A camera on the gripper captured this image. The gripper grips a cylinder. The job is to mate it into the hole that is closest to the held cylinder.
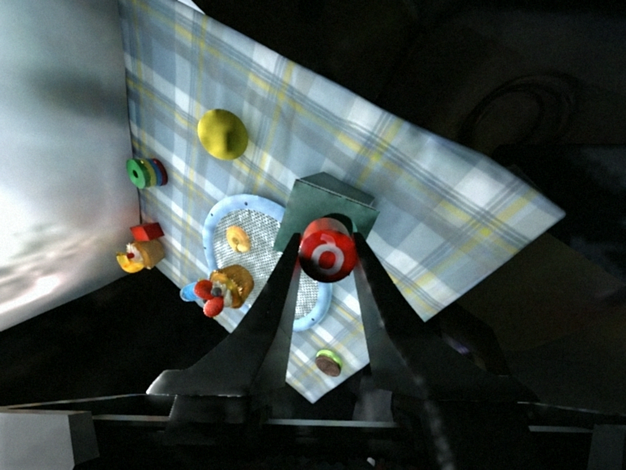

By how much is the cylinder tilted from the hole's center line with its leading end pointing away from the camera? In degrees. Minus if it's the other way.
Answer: 0
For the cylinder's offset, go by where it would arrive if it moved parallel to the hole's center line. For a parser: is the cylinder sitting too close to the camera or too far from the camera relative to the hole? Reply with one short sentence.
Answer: It is too close to the camera.
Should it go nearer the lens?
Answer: No
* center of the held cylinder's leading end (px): [326, 239]
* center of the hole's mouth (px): [334, 235]
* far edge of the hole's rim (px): [339, 255]
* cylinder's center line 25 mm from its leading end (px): [327, 255]
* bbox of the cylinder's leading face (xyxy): [303, 217, 348, 260]
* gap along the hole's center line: 16.5 mm
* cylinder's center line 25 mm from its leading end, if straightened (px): [328, 254]
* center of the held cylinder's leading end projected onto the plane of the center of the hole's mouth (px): [325, 232]
